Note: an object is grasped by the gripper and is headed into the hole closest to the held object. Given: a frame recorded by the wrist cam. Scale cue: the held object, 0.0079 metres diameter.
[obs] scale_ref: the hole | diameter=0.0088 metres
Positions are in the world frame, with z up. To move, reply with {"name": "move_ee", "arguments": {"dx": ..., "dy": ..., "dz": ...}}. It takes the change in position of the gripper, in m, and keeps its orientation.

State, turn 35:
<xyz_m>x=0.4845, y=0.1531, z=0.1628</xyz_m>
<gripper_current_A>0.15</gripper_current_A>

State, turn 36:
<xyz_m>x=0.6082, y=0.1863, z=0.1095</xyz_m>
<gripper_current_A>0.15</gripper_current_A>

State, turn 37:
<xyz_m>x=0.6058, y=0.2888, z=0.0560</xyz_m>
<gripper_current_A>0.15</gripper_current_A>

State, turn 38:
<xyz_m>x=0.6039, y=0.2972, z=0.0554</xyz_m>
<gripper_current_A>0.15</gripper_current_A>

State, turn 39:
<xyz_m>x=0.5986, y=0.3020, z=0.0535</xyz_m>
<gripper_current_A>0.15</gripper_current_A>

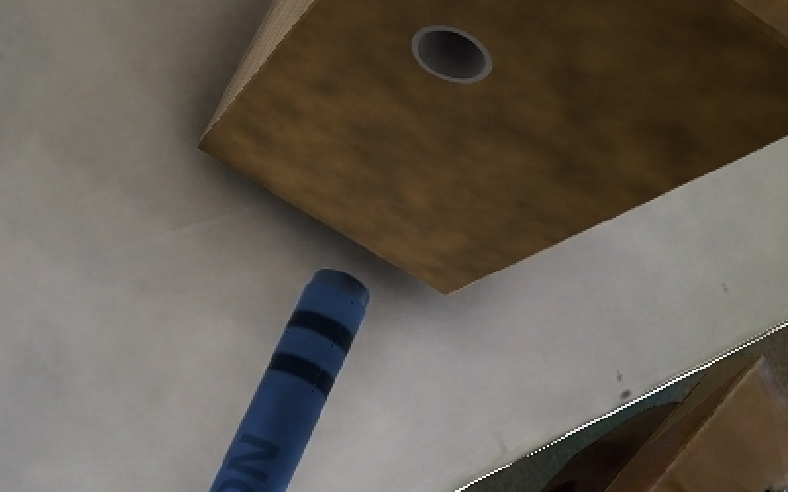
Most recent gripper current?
0.15 A

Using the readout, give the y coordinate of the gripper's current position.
0.3020
